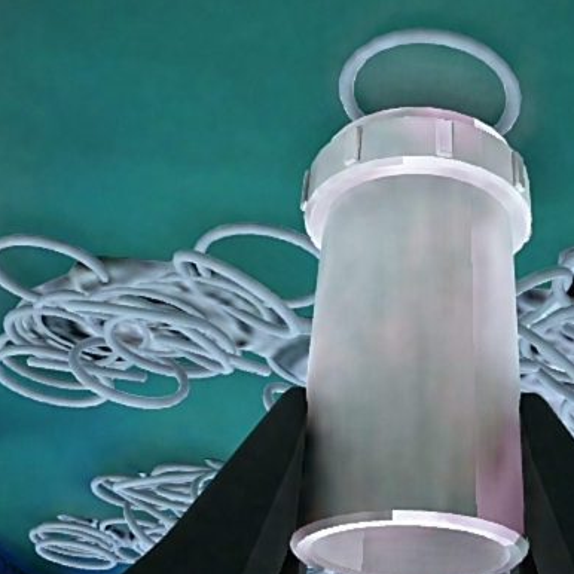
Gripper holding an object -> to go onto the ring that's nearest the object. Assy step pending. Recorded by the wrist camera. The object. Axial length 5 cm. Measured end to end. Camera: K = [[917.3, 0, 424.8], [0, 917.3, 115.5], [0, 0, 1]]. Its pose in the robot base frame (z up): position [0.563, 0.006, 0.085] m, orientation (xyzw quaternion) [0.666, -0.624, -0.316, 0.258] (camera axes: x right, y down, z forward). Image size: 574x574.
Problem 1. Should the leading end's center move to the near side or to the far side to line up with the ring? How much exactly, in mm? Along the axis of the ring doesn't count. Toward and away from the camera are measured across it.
near side, 10.3 mm
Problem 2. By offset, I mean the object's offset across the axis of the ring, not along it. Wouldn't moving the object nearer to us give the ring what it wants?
Yes
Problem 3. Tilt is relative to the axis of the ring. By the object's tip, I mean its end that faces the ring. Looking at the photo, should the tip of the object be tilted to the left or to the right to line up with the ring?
To the right.
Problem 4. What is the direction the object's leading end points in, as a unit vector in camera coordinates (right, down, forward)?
[0.02, -0.76, 0.65]
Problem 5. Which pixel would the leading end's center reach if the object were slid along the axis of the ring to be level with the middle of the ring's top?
(421, 150)
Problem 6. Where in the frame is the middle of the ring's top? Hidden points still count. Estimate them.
(428, 101)
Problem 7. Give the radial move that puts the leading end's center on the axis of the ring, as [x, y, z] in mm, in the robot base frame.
[10.2, -0.8, 0.0]
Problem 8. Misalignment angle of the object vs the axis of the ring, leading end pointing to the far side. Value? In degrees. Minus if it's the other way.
-1.3
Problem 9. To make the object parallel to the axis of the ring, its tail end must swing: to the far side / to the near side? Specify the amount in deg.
near side, 1.3 degrees
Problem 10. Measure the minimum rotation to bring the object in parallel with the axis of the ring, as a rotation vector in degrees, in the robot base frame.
[-5, 2, 0]
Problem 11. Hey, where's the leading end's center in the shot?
(419, 166)
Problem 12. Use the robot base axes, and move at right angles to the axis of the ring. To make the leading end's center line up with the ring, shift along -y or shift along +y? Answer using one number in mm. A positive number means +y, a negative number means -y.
-0.8
